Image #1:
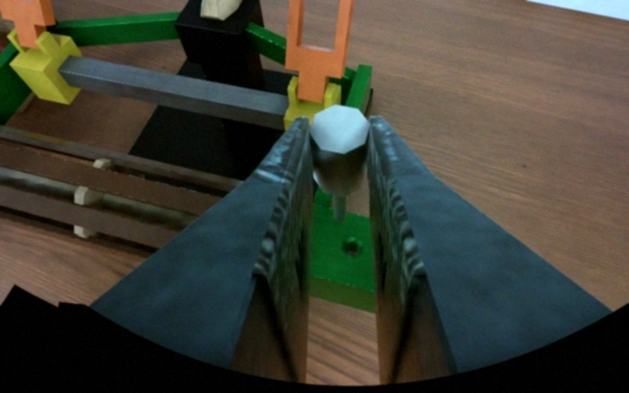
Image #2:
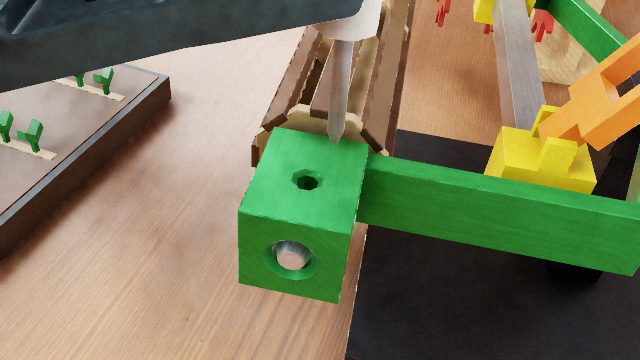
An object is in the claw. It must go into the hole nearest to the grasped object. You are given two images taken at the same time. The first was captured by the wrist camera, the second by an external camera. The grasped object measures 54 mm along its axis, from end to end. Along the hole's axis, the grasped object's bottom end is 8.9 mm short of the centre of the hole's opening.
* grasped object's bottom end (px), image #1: [340, 221]
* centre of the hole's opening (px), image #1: [352, 247]
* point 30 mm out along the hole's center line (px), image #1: [355, 209]
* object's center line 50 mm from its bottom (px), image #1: [339, 137]
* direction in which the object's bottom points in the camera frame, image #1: [0.06, 0.47, 0.88]
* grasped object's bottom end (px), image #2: [334, 142]
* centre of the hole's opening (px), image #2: [307, 179]
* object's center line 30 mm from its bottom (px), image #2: [344, 34]
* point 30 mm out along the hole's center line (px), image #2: [317, 80]
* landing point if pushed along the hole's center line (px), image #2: [330, 169]
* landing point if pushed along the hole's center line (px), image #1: [340, 231]
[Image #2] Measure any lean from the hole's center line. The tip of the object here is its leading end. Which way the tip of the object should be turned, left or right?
It should be turned to the left.
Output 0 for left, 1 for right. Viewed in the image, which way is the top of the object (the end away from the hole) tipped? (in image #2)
0
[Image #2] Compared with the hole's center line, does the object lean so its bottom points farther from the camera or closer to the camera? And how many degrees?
closer, 1°
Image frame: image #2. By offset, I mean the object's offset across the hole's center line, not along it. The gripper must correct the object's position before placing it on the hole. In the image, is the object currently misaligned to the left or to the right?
To the right
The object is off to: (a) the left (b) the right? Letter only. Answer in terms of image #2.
b
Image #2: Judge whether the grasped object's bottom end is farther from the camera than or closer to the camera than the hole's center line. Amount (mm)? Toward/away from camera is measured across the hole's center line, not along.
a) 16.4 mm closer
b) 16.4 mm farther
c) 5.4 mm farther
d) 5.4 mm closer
c
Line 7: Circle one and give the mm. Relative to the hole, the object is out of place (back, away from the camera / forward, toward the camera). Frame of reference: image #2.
Back, away from the camera, 5.4 mm
